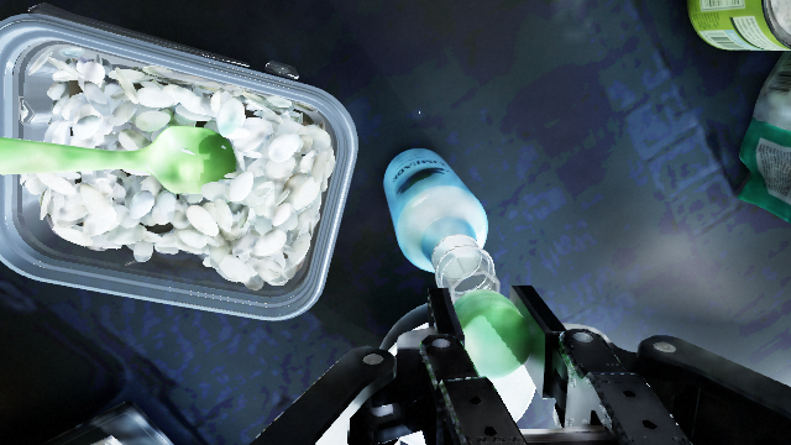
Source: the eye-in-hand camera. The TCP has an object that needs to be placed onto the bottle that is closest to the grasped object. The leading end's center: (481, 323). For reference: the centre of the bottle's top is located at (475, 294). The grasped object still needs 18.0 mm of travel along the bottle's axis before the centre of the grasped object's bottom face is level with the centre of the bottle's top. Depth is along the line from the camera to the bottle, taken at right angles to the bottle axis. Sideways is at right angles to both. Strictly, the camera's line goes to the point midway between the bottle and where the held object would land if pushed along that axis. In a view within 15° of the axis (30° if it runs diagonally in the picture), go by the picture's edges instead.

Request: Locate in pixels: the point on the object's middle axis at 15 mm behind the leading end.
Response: (491, 340)
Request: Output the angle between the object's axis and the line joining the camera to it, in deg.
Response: 24°
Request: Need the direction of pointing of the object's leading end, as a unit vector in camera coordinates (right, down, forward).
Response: [-0.02, -0.15, 0.99]
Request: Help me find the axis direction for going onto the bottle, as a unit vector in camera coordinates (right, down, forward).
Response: [-0.10, -0.36, 0.93]
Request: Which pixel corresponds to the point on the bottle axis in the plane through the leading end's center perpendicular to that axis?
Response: (488, 319)
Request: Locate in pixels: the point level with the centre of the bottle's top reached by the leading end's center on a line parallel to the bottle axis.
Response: (469, 297)
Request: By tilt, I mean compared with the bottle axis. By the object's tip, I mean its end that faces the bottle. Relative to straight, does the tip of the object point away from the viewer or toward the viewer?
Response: away
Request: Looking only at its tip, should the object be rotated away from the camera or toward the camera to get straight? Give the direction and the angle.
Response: Toward the camera, 13°
